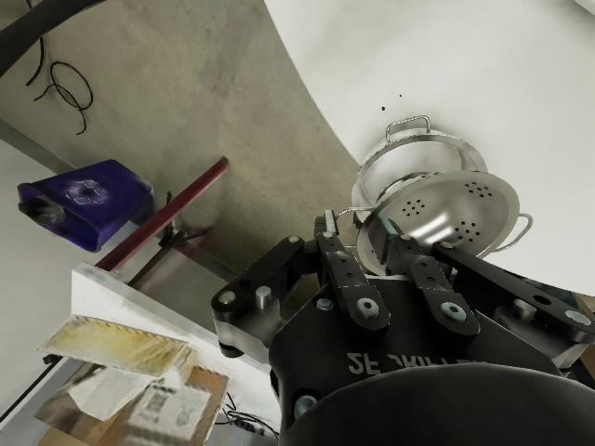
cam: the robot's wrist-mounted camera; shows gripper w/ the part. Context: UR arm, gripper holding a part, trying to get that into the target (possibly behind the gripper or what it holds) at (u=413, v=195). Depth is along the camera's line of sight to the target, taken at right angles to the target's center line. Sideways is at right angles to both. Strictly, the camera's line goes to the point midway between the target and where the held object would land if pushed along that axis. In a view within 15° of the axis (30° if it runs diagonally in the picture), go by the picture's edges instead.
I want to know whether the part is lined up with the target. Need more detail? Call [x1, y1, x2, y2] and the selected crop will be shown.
[230, 60, 510, 340]
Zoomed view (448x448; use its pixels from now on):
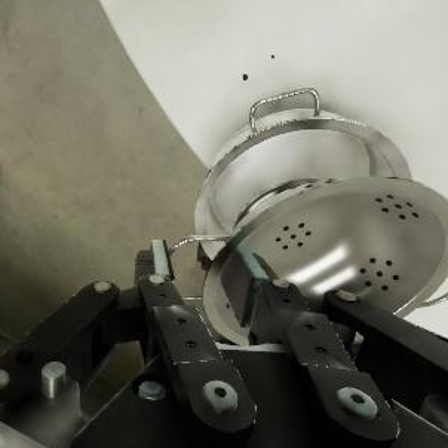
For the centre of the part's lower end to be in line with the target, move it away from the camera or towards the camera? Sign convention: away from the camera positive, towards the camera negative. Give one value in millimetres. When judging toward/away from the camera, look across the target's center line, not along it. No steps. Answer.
-1
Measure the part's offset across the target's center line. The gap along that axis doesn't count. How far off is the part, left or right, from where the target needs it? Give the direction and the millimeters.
4 mm left
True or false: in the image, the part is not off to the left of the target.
False
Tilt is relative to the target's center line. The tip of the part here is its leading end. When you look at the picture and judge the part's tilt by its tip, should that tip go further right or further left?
The tip should go further right.
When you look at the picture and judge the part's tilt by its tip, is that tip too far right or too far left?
The tip is too far left.
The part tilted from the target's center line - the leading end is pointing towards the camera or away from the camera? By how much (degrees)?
towards, 8 degrees
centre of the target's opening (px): [293, 216]
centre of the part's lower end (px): [288, 228]
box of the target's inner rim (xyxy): [203, 128, 400, 283]
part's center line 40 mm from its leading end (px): [322, 283]
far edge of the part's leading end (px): [298, 265]
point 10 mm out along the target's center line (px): [296, 227]
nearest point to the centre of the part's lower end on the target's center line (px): [296, 224]
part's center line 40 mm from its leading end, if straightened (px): [302, 279]
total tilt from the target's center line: 12 degrees
